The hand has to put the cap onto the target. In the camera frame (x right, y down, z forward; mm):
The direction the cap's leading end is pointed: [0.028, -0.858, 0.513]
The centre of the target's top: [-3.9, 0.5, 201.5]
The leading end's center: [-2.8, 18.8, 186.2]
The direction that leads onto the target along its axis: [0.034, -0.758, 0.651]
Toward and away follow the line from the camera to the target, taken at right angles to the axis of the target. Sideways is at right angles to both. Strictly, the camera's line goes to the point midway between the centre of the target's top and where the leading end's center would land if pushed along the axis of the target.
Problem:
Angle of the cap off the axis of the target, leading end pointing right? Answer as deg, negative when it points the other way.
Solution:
-1
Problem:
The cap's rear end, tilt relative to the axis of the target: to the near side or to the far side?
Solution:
far side
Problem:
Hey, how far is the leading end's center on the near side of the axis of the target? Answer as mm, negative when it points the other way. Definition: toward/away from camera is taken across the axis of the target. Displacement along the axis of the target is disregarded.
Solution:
0
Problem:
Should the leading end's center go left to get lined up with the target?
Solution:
yes
